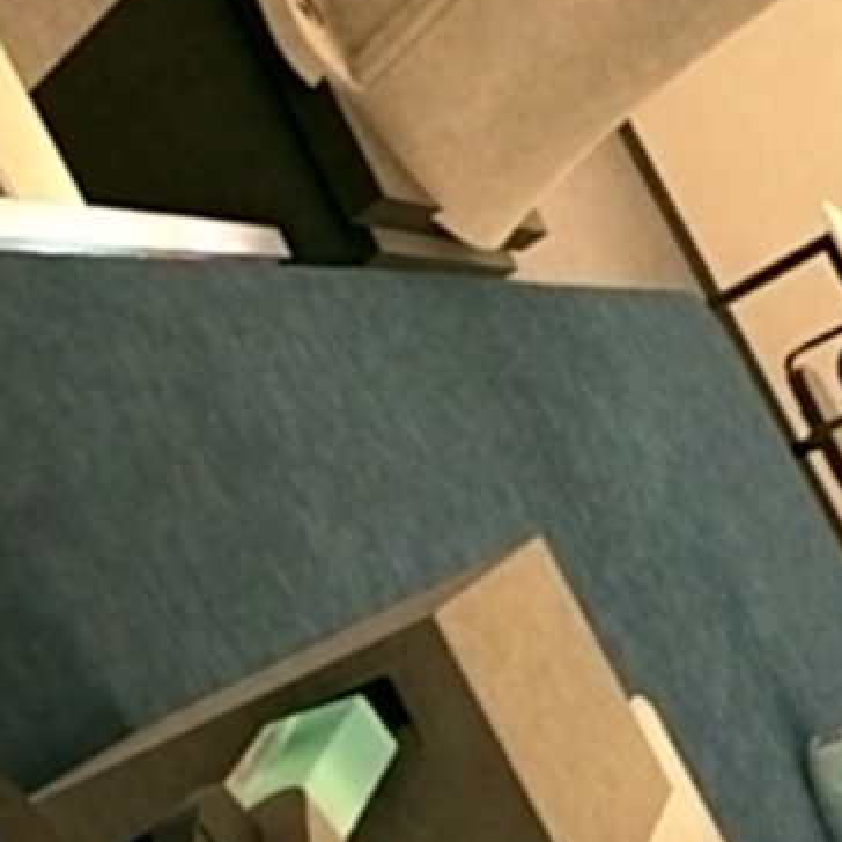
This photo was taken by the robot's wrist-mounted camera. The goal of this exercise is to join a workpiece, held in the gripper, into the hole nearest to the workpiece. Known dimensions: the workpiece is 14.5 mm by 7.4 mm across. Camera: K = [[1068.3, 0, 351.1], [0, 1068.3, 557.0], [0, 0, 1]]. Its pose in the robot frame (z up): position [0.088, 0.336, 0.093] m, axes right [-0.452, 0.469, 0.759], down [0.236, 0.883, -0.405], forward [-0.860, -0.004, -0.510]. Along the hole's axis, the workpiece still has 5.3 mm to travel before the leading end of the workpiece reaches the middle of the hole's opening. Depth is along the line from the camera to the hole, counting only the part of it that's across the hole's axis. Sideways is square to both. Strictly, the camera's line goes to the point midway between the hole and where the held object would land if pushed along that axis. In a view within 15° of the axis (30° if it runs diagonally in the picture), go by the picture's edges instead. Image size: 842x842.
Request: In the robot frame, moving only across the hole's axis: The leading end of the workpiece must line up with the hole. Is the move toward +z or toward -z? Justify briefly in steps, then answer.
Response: Move toward the bottom of the picture ≈ 1.3 mm, along [0.00, 0.97, 0.23]
Move away from the viewer ≈ 1.6 mm, along [0.00, 0.23, -0.97]
z: 1.3 × 0.23 + 1.6 × -0.97 = -1.3 mm
Final answer: -z

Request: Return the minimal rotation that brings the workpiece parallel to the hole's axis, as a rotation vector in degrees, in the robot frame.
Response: [0, -6, -15]

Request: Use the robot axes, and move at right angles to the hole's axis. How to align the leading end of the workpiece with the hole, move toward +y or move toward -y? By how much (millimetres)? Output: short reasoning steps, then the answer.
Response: Move toward the bottom of the picture ≈ 1.3 mm, along [0.00, 0.97, 0.23]
Move away from the viewer ≈ 1.6 mm, along [0.00, 0.23, -0.97]
y: 1.3 × 0.97 + 1.6 × 0.23 = 1.6 mm
Final answer: +y, 1.6 mm

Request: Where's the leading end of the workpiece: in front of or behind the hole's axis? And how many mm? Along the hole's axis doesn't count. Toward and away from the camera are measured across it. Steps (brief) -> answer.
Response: Leading end at (330, 734), hole at (350, 732)
Gap along the axis ≈ 5.3 mm
Pushed straight in, it lands at (352, 716)
Its miss has a component of 11.4 px toward the viewer
Scale that way ≈ 7.16 px/mm
Offset = 11.4 / 7.16 = 1.6 mm
Final answer: in front, 1.6 mm

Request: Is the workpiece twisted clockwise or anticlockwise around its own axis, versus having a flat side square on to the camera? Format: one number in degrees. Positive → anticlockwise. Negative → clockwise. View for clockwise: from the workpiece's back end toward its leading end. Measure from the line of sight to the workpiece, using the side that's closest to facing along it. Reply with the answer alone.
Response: -30

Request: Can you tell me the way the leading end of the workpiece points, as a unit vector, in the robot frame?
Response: [-0.96, -0.26, 0.11]

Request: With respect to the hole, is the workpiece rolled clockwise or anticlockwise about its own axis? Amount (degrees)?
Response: clockwise, 3 degrees

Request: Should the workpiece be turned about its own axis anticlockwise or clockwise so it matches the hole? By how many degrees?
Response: anticlockwise, 3 degrees

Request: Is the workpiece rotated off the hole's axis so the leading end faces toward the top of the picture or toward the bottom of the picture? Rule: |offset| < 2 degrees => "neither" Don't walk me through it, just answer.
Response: up

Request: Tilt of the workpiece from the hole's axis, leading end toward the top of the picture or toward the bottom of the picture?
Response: up

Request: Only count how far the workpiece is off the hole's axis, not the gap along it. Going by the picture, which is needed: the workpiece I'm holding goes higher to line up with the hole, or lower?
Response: lower

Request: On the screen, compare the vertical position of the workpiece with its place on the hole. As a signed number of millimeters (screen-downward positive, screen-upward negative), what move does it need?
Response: +1.3 mm

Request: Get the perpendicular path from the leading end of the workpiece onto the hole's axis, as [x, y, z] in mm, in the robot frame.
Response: [0.0, 1.6, -1.3]

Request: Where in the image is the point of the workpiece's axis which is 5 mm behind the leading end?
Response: (311, 764)

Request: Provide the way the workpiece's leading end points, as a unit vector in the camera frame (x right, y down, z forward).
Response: [0.39, -0.50, 0.77]

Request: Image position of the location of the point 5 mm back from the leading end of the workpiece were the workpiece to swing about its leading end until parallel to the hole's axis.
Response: (308, 752)
